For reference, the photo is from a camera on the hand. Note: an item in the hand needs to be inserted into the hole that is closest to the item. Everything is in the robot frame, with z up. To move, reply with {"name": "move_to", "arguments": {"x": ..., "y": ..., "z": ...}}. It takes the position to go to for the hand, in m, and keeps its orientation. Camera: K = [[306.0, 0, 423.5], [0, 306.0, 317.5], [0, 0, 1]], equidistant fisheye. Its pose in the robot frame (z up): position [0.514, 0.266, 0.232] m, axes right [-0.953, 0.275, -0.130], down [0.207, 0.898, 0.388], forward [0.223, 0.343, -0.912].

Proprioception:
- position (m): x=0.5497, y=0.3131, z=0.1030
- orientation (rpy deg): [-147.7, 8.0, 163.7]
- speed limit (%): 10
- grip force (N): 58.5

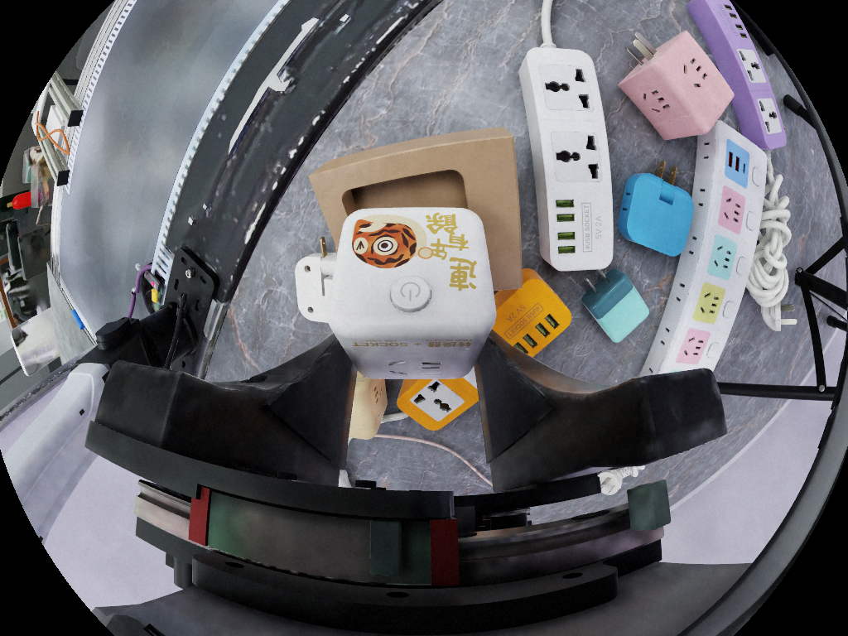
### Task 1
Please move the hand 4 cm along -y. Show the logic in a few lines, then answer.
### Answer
Now at x=0.5497, y=0.3131, z=0.1030
Move by x=0.0000, y=-0.0400, z=0.0000
x: 0.5497 + 0.0000 = 0.5497
y: 0.3131 - 0.0400 = 0.2731
z: 0.1030 + 0.0000 = 0.1030
=> {"name": "move_to", "arguments": {"x": 0.5497, "y": 0.2731, "z": 0.1030}}
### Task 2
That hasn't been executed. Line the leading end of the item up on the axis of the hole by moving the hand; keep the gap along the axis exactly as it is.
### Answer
{"name": "move_to", "arguments": {"x": 0.5527, "y": 0.3131, "z": 0.1028}}
